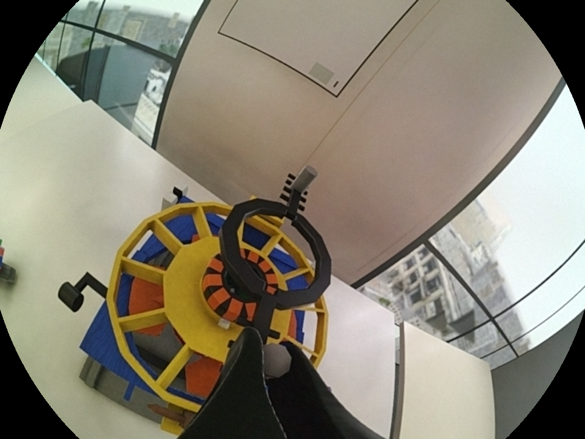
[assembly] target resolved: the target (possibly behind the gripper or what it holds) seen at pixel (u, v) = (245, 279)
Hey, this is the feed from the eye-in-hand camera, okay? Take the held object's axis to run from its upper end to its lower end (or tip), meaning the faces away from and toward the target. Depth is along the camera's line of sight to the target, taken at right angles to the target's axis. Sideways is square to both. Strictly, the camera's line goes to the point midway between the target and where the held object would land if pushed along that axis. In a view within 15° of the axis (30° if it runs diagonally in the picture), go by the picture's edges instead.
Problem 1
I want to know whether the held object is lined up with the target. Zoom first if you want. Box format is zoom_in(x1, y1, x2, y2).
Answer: zoom_in(110, 119, 430, 439)
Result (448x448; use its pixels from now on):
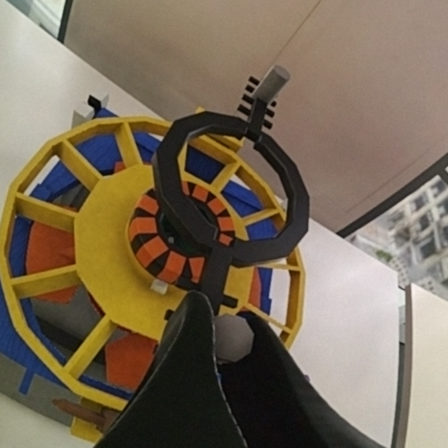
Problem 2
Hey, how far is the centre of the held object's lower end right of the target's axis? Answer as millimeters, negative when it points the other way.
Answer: 3.8
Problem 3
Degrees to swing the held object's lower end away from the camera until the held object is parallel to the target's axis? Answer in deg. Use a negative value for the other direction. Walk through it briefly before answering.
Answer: If it were straight, the held object would be seen about 45° from end-on
It's seen about 44° from end-on
Its upper end leans 45 - 44 = 1° closer to the camera, so its lower end points farther from the camera
So: -1
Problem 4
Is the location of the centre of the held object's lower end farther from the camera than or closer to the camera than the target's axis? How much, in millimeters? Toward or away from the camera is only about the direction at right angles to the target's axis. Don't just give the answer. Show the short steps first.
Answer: Lower end at (234, 185), target at (189, 224)
Gap along the axis ≈ 35.9 mm
Pushed straight on, it lands at (205, 216)
Its miss has a component of 17.6 px farther from the camera
Scale that way ≈ 1.38 px/mm
Offset = 17.6 / 1.38 = 12.8 mm
So: 12.8 mm farther
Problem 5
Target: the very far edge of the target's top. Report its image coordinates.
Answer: (216, 195)
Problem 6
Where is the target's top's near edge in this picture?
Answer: (155, 260)
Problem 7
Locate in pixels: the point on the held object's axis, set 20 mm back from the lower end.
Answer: (255, 163)
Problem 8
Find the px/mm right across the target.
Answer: 1.8
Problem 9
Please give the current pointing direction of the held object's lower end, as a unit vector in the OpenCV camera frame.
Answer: [-0.53, 0.61, 0.59]
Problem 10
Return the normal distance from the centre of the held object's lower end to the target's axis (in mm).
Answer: 13.3
